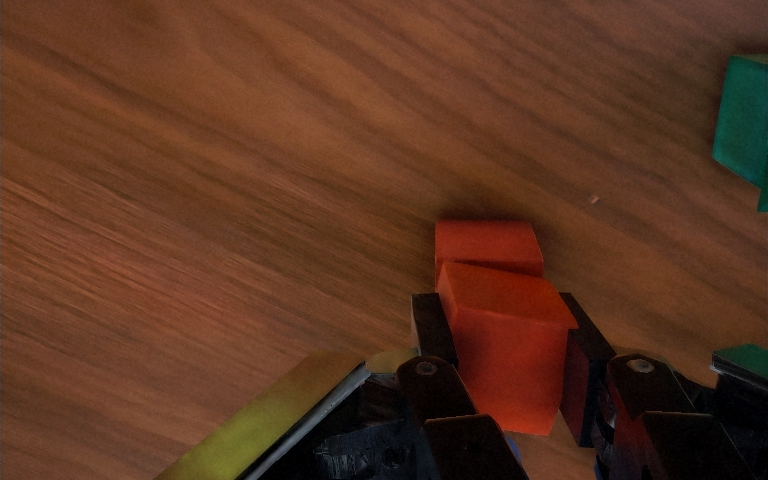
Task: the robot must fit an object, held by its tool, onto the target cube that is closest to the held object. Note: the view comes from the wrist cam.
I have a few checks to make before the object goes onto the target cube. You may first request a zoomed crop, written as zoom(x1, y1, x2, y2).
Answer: zoom(360, 210, 590, 440)
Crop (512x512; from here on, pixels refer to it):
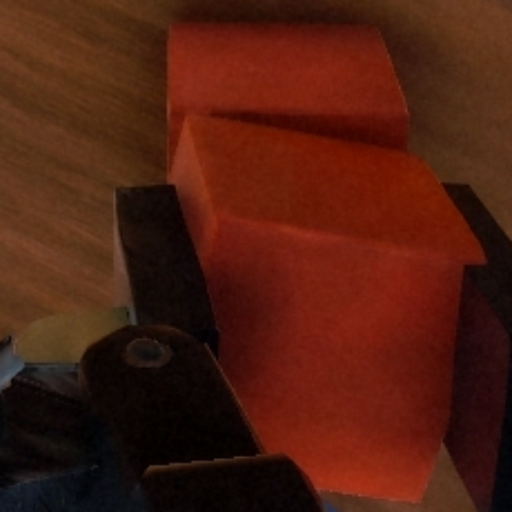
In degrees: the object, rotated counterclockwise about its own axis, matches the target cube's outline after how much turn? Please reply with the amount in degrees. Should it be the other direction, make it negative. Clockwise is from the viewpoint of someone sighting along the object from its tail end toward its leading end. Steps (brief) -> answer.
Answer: Across its leading end, its midline runs from (158, 218) to (389, 258)
Matched to the target cube, that would run from (155, 242) to (393, 235)
So it's rolled about 12° clockwise
Final answer: 12
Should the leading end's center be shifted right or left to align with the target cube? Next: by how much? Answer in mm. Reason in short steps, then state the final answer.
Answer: Leading end at (274, 239), target cube at (284, 220)
Gap along the axis ≈ 2.8 mm
Pushed straight on, it lands at (273, 227)
Its miss has a component of 11.6 px left
Scale that way ≈ 8.17 px/mm
Offset = 11.6 / 8.17 = 1.4 mm
Final answer: Right, 1.4 mm
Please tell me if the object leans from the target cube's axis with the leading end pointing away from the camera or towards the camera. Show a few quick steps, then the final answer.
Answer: Leading end at (274, 239)
30 mm back along its center line: (324, 363)
If it were straight, that would be at (293, 381)
The difference has a component of 14.0 px towards the camera
At about 8.26 px/mm, that's 14.0 / 8.26 = 1.7 mm
Its tail end leans asin(1.7 / 30) = 3° that way, so its leading end points away from the camera
Final answer: Away
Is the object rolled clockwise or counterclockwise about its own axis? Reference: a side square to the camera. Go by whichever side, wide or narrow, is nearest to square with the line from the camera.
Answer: Clockwise
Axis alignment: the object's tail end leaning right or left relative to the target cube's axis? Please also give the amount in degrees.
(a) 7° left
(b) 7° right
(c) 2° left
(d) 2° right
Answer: b
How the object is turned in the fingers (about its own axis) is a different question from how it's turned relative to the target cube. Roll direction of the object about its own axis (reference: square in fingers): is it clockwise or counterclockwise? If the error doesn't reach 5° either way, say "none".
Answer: Clockwise
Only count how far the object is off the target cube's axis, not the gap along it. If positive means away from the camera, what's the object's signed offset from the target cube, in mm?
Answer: +0.8 mm
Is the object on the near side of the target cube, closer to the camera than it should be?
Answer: No
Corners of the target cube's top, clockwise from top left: (167, 109), (411, 112), (395, 326), (165, 321)
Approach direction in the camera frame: [0.08, -0.38, 0.92]
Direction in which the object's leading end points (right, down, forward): [-0.02, -0.31, 0.95]
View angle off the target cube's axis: 29°
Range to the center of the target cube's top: 18.1 cm
